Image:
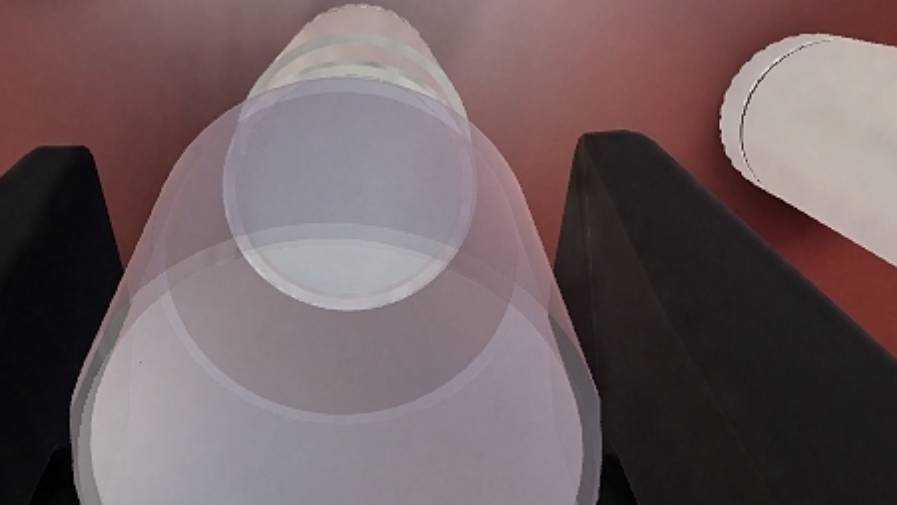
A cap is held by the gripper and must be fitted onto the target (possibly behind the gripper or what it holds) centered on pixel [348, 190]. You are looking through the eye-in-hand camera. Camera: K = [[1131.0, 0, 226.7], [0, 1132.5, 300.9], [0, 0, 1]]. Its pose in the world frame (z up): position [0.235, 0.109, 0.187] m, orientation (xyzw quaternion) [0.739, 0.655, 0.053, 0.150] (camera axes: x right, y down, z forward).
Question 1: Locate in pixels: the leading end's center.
(338, 264)
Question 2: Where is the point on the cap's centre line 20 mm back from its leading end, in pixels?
(332, 426)
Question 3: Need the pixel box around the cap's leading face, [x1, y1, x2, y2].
[149, 75, 532, 426]
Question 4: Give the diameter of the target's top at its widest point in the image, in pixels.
256 px
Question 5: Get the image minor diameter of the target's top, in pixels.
248 px
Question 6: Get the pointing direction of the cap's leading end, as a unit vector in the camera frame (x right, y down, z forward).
[0.10, -0.43, 0.89]
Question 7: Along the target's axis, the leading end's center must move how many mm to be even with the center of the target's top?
Unclear from nearly end-on: about 17 to 28 mm. A look from the side would settle it.
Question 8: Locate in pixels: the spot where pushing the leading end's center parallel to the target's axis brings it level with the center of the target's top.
(345, 186)
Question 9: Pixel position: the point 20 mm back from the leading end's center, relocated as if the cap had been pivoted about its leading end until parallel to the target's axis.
(328, 370)
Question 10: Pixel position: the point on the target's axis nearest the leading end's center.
(342, 268)
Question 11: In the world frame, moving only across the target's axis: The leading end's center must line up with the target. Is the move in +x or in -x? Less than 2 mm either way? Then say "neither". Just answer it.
neither
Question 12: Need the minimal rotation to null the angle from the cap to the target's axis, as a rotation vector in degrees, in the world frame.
[0, -9, 0]
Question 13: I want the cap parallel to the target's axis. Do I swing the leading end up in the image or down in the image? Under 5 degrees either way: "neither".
down
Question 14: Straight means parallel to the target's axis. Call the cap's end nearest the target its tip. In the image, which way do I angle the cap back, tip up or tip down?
Tip down
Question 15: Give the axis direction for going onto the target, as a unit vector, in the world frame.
[0.00, 0.00, -1.00]
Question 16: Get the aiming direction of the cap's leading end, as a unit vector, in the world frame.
[-0.15, 0.01, -0.99]
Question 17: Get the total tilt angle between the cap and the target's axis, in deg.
8.8 degrees
